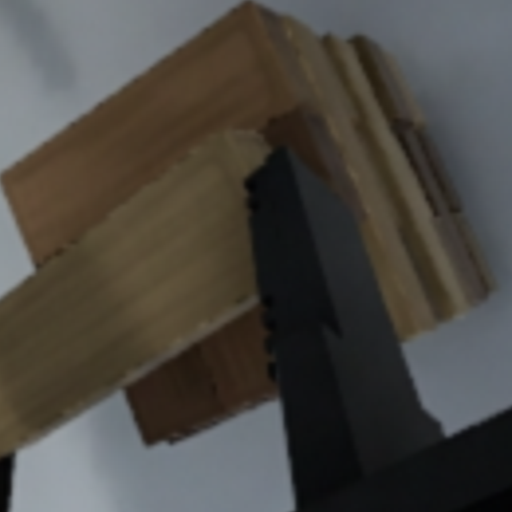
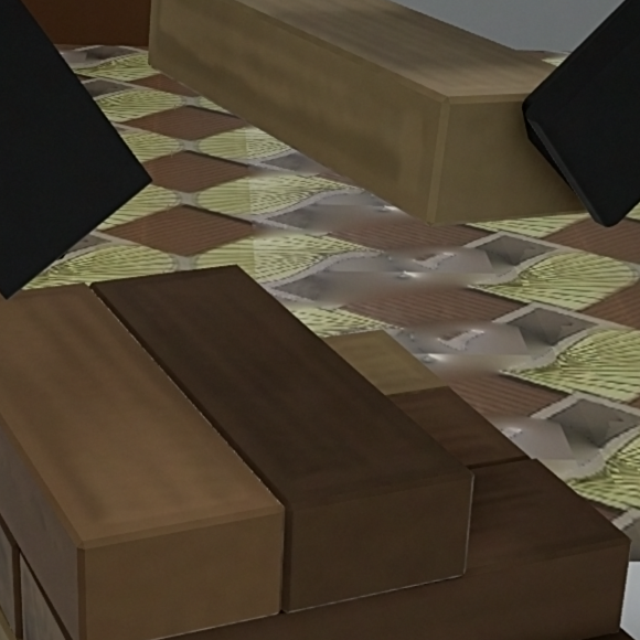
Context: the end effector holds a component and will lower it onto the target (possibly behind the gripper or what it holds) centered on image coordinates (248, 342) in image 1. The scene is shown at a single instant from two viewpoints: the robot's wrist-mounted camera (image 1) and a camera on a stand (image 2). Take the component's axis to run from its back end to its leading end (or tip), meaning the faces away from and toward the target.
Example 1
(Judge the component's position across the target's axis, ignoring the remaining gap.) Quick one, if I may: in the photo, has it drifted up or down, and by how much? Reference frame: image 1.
Up, 10 mm

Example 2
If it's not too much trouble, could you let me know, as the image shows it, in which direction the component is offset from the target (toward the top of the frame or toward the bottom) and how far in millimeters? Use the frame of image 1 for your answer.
Toward the top of the frame, 10 mm

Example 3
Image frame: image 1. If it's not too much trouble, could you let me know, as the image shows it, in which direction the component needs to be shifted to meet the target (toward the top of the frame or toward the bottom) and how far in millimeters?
Toward the bottom of the frame, 10 mm

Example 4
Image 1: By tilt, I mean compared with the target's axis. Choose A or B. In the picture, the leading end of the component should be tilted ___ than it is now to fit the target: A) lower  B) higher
A

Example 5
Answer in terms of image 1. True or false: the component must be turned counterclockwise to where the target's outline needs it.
False

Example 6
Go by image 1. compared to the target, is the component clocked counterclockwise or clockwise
counterclockwise
